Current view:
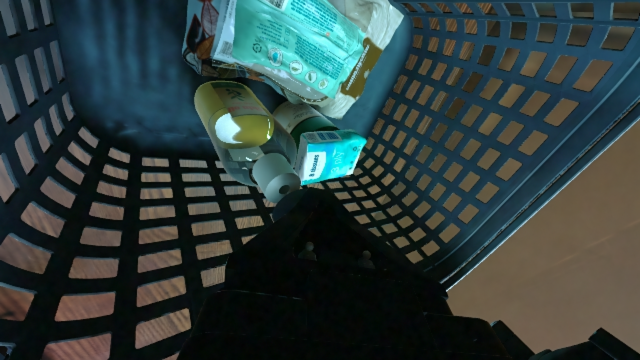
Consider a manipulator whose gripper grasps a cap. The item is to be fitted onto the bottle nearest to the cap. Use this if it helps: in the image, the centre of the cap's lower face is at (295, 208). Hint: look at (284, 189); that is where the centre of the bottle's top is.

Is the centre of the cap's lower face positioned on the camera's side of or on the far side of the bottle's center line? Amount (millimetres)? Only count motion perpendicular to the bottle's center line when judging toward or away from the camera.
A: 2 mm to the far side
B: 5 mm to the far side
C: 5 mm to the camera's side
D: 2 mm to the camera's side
B
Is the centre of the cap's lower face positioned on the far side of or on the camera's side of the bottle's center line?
far side
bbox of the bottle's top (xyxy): [265, 173, 301, 204]
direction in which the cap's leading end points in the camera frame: [-0.52, -0.59, 0.62]
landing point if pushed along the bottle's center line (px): (286, 194)
